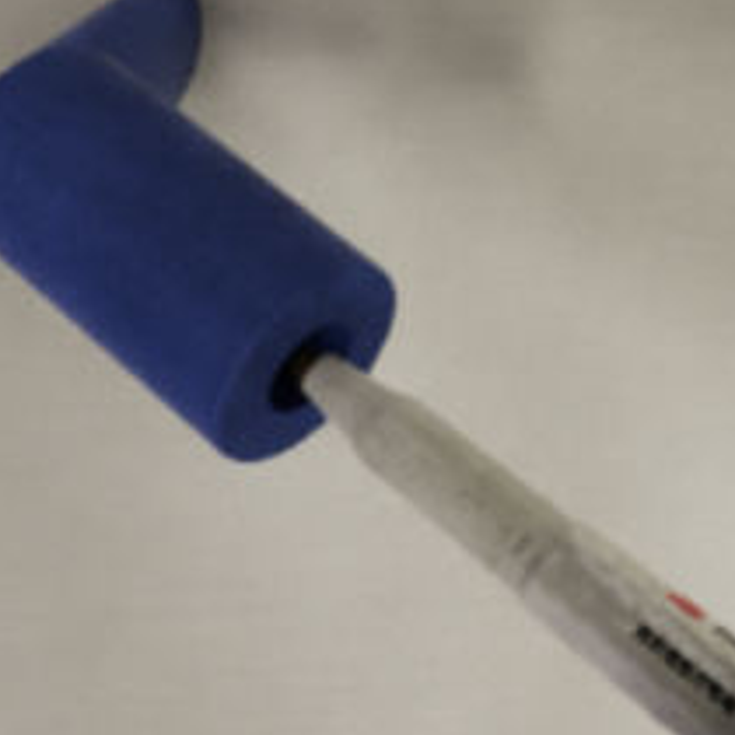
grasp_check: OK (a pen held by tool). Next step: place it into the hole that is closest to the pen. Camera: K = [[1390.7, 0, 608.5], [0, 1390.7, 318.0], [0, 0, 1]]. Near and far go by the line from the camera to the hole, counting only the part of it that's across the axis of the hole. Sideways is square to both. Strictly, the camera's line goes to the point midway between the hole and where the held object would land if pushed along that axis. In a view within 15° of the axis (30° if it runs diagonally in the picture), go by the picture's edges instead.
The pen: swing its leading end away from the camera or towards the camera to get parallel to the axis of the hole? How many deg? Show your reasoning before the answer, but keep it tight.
If it were straight, the pen would be seen about 63° from end-on
It's seen about 68° from end-on
Its back end leans 68 - 63 = 5° away from the camera, so its leading end points towards the camera
=> Away, 5°

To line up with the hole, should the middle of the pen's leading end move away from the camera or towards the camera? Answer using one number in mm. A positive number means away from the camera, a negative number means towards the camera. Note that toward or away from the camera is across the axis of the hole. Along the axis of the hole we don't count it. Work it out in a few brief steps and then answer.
Leading end at [298, 357], hole at [311, 367]
Gap along the axis ≈ 1.0 mm
Pushed straight in, it lands at [291, 351]
Its miss has a component of 25.7 px towards the camera
Scale that way ≈ 4.59 px/mm
Offset = 25.7 / 4.59 = 5.6 mm
=> 5.6
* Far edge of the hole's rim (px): [330, 382]
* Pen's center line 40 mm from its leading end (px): [625, 620]
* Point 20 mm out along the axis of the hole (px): [457, 488]
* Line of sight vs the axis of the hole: 64°
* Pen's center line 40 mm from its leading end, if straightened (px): [617, 622]
